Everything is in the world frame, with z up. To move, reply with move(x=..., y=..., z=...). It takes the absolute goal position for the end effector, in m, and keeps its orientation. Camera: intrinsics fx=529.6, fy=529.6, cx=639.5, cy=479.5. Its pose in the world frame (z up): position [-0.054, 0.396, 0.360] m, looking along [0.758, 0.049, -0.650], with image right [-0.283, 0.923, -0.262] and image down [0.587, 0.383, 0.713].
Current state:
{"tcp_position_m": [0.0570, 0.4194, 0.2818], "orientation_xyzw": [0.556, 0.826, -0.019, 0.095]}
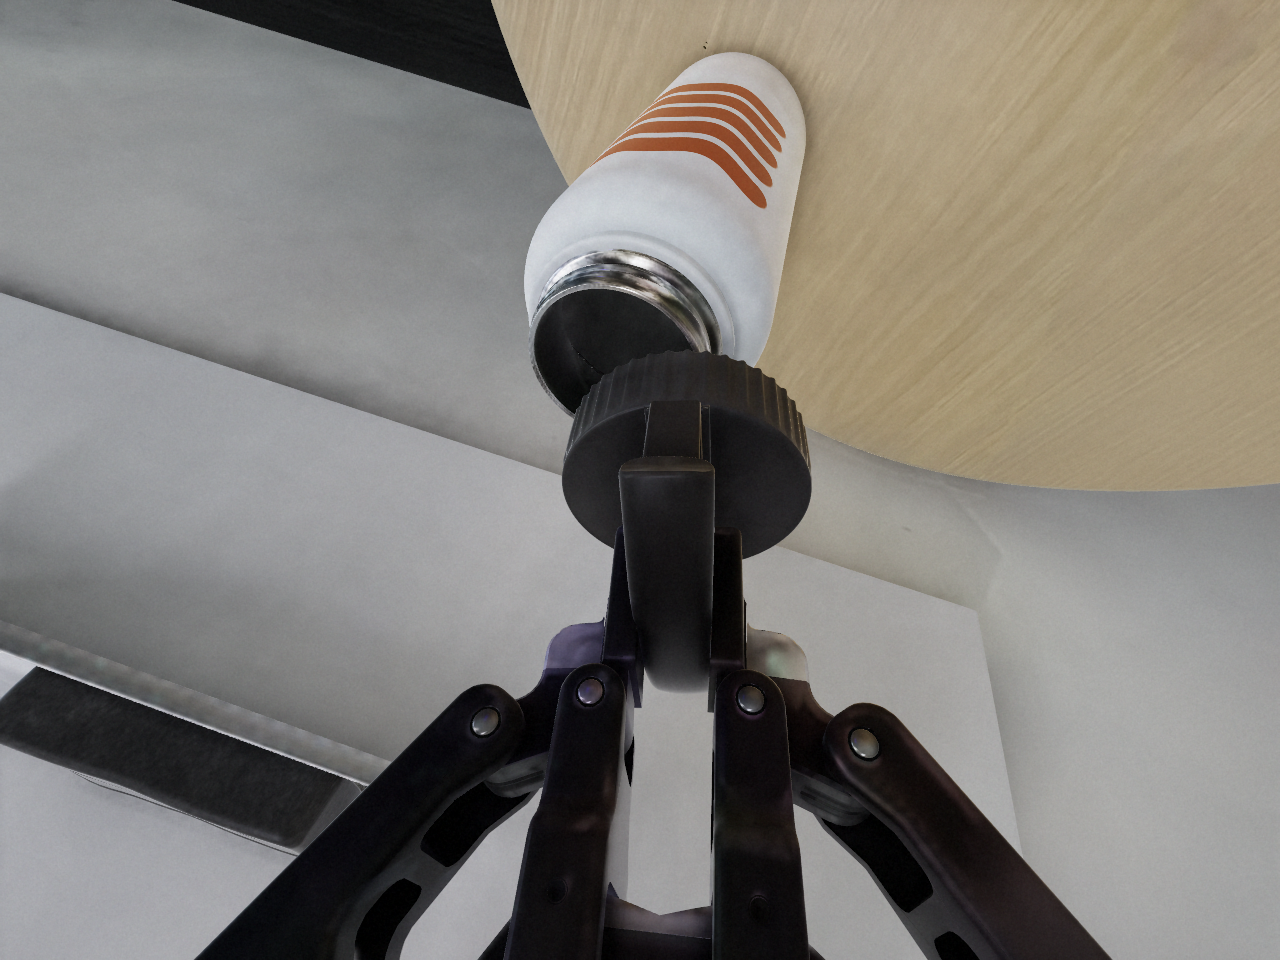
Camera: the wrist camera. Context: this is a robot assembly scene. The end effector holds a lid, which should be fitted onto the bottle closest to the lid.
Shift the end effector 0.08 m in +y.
move(x=0.0570, y=0.4994, z=0.2818)

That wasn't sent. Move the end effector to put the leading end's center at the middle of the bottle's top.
move(x=0.0547, y=0.3900, z=0.2653)

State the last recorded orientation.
[0.556, 0.826, -0.019, 0.095]
